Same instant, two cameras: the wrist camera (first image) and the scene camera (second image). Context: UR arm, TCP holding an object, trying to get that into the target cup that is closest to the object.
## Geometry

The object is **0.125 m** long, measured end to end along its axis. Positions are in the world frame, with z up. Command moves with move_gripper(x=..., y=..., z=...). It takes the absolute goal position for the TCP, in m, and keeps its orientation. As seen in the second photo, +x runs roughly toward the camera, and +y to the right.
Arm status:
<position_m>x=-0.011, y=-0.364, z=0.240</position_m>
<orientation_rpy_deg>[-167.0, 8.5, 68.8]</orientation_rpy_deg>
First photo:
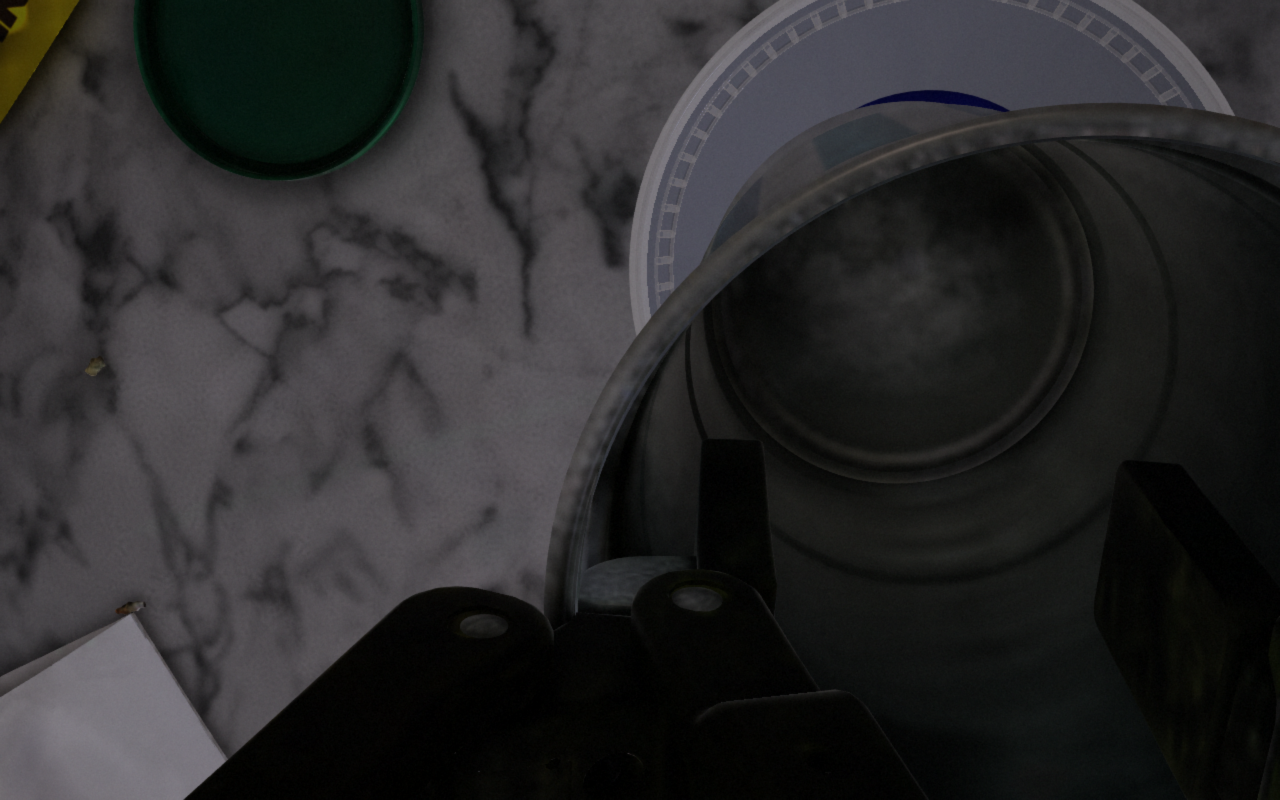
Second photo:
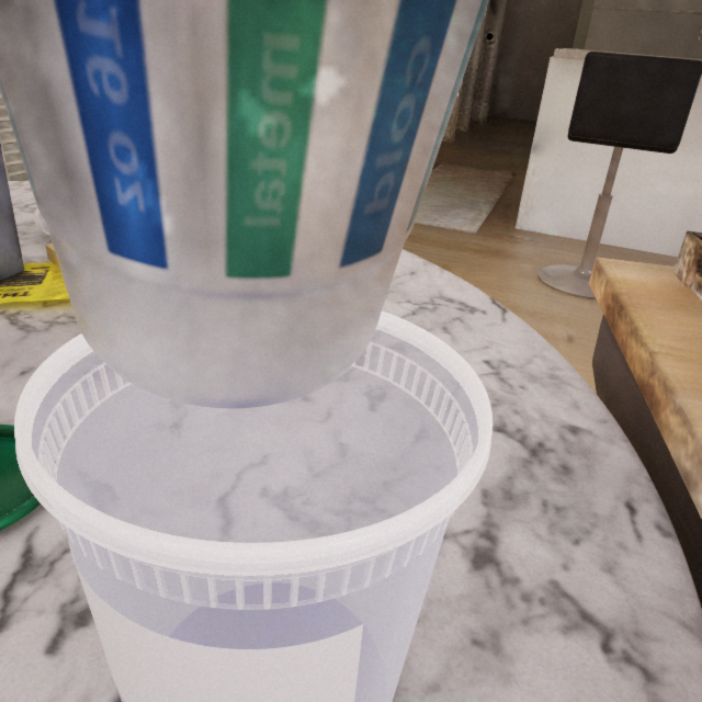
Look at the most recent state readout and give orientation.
[-167.0, 8.5, 68.8]
